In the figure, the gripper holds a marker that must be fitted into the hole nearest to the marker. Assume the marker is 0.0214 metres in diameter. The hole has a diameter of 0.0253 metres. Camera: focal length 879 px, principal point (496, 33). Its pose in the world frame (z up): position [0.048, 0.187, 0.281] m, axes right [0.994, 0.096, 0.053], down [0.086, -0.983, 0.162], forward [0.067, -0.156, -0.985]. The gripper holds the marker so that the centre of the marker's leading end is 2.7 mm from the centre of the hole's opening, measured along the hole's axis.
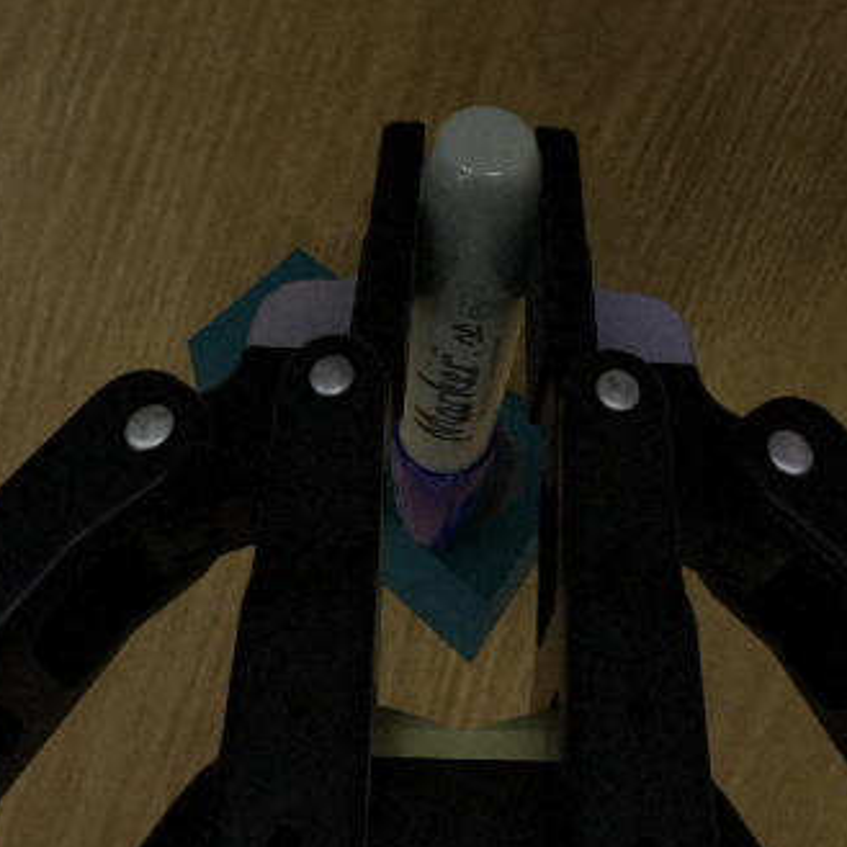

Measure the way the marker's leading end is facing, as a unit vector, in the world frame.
[0.01, -0.85, -0.53]

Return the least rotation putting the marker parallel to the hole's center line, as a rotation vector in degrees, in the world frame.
[-2, 0, 0]

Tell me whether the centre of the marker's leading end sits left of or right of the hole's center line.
left

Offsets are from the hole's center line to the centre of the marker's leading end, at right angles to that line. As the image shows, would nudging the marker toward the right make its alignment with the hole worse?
No

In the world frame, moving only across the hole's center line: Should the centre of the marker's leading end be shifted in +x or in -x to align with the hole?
+x

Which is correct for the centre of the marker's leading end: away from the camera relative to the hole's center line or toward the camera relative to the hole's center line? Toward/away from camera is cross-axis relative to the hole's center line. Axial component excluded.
toward

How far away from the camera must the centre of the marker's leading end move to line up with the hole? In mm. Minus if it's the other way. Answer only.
+13.5

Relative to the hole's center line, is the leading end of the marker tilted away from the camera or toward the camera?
away

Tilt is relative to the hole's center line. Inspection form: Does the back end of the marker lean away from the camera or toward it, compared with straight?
The back end leans 2° toward the camera.

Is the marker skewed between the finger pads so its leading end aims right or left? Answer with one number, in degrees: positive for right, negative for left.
-1

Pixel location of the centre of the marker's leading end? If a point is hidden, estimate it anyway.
(433, 511)

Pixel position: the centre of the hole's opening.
(464, 463)

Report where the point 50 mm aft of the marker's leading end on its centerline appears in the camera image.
(447, 411)

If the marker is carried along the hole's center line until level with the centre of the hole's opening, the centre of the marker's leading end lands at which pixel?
(432, 516)
